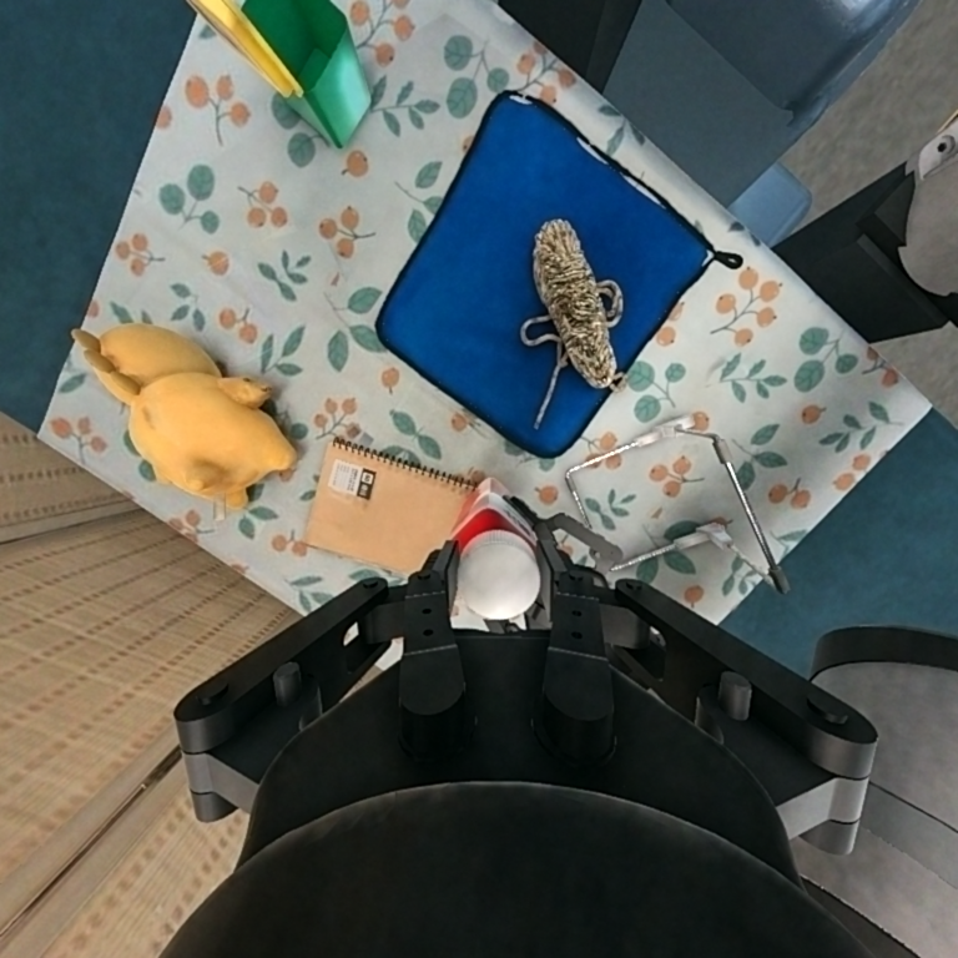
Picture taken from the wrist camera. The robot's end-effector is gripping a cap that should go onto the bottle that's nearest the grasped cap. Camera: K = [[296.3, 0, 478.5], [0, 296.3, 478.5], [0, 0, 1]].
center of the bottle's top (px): (488, 593)
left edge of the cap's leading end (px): (459, 566)
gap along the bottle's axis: 6.3 mm
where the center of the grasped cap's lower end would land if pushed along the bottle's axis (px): (497, 561)

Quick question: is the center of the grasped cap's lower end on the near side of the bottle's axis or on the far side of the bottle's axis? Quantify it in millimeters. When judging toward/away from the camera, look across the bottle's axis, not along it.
19.5 mm to the near side

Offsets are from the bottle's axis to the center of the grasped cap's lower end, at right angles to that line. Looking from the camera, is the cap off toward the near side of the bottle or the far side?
Near side

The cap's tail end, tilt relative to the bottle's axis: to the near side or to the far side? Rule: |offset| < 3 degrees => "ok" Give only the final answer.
ok

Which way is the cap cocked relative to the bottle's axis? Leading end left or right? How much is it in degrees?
0 degrees
